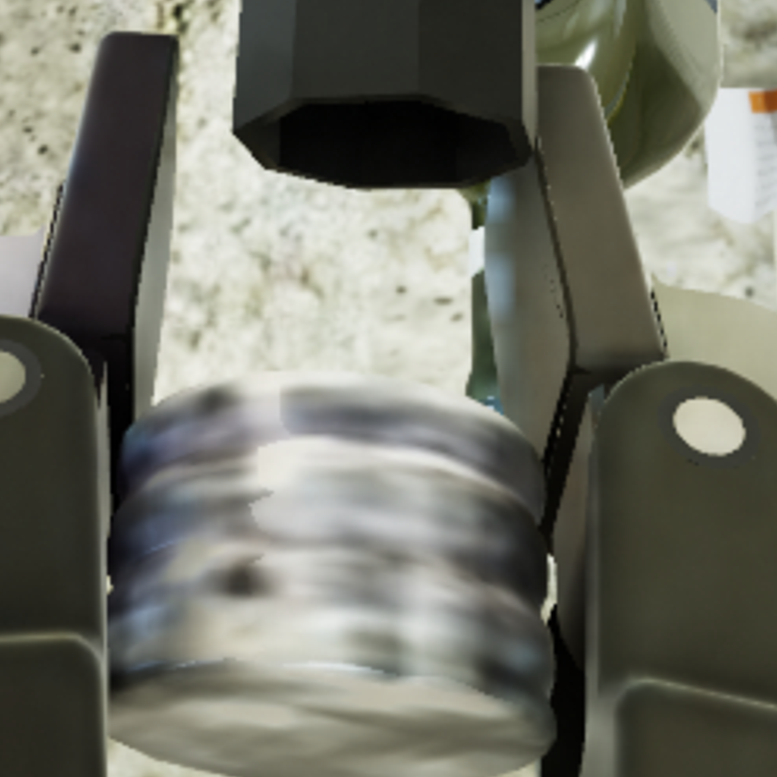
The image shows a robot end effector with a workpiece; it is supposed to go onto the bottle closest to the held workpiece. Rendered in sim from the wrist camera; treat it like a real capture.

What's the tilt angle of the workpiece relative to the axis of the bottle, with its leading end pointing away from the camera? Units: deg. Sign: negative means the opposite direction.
15.8
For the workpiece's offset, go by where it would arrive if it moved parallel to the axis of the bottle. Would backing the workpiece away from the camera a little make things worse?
No
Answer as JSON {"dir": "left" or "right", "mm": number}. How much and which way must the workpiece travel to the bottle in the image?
{"dir": "right", "mm": 3.3}
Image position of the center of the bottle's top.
[386, 146]
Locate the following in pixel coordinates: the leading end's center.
[330, 461]
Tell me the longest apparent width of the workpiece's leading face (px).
423
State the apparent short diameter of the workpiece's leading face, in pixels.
169
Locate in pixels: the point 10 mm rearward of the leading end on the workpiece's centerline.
[324, 605]
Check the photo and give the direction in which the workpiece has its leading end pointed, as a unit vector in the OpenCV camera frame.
[0.06, -0.79, 0.62]
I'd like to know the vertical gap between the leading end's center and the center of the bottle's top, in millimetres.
24.5
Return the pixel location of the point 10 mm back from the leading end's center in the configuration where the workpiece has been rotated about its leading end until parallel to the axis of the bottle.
[324, 613]
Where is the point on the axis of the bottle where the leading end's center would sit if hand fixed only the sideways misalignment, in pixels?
[376, 468]
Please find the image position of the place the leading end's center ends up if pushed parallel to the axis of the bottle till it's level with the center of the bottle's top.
[344, 131]
